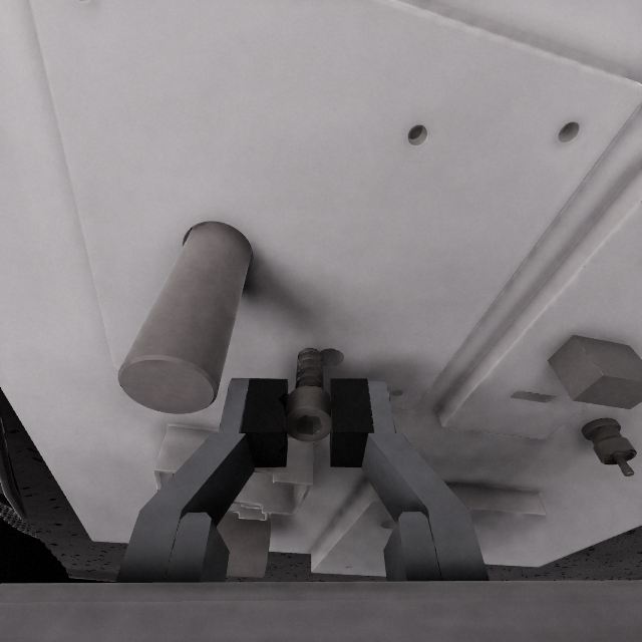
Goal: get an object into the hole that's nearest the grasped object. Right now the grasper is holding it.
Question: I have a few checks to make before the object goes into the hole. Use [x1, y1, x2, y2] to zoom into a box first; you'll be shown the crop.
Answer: [230, 290, 400, 460]
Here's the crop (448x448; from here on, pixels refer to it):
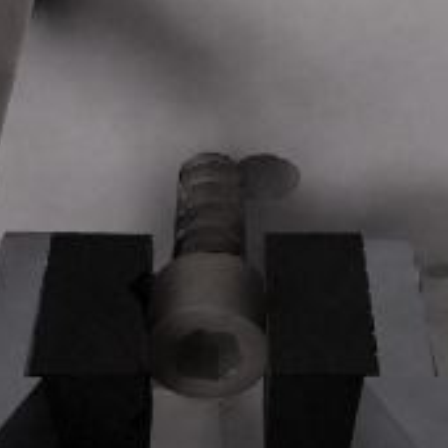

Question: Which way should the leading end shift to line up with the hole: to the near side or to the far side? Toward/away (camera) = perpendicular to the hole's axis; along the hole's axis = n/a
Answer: Far side

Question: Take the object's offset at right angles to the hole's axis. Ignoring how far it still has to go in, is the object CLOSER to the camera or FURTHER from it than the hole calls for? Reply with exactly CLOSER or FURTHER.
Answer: CLOSER

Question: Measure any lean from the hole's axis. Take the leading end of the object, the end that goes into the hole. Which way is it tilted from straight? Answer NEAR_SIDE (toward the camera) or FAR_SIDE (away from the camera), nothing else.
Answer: FAR_SIDE

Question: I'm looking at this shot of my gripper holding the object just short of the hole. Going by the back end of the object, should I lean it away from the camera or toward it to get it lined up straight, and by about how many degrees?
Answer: Away from the camera, 11.7°

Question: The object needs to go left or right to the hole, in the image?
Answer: Right

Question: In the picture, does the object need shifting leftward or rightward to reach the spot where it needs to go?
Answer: It needs shifting rightward.
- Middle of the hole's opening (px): (264, 179)
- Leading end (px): (211, 177)
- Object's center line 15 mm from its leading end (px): (209, 261)
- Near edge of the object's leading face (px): (211, 150)
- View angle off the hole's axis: 48.9 degrees
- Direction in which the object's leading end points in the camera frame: [-0.01, -0.52, 0.86]
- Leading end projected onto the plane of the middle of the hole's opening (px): (212, 167)
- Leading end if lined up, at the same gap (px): (264, 189)
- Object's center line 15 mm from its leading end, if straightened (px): (210, 280)
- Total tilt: 11.7 degrees
